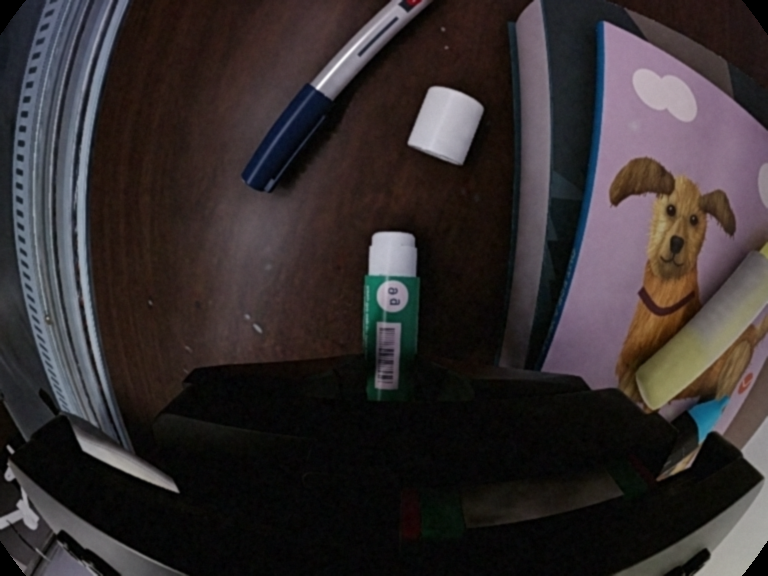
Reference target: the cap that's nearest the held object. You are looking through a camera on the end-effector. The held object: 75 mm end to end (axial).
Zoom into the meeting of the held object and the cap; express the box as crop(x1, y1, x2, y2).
crop(220, 60, 600, 440)
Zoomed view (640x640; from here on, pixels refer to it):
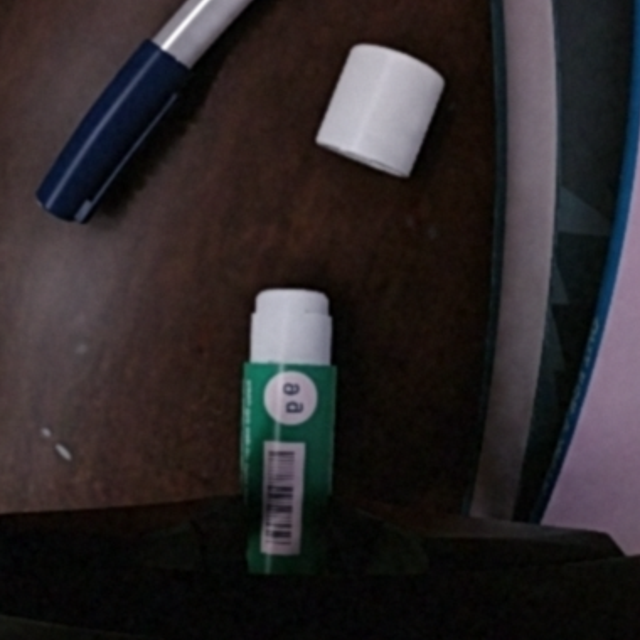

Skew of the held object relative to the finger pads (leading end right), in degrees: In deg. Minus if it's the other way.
1

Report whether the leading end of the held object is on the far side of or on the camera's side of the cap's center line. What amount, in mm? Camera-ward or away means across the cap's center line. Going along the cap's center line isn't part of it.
Can't tell exactly from this view: probably between 17.0 mm to the camera's side and 8.0 mm to the far side. I'd look again from closer, or from another side.

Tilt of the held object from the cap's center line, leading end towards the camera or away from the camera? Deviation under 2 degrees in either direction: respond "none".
Away

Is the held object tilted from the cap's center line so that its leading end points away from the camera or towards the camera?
Away
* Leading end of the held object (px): [292, 294]
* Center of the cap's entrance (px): [361, 159]
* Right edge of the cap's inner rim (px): [401, 175]
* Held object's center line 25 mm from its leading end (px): [288, 414]
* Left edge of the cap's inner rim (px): [321, 144]
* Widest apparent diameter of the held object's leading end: 72 px
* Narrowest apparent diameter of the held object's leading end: 10 px
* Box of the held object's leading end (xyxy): [256, 288, 328, 299]
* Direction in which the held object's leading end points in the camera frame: [0.04, -1.00, -0.03]
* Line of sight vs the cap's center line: 87 degrees
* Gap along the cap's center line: 31.0 mm
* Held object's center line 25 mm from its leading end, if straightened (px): [253, 396]
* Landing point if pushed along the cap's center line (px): [346, 153]
